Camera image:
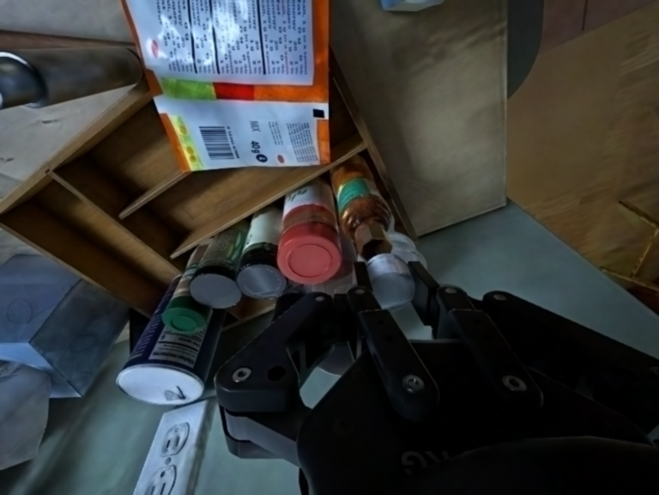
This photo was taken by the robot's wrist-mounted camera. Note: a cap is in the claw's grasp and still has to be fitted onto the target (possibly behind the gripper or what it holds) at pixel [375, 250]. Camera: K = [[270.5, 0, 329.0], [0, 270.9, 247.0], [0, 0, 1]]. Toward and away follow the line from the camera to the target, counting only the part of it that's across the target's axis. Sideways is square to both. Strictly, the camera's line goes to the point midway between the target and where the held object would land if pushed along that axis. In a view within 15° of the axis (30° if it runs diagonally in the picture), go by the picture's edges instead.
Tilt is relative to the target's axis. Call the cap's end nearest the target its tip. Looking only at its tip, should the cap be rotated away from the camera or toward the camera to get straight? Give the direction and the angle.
Toward the camera, 12°

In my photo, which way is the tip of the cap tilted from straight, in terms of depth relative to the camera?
Away from the camera

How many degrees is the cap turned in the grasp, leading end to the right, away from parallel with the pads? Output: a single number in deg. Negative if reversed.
0

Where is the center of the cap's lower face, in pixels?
(385, 274)

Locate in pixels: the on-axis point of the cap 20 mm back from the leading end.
(391, 292)

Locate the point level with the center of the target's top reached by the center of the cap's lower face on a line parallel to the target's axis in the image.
(376, 248)

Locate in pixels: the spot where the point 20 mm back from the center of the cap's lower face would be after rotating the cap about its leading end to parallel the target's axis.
(393, 298)
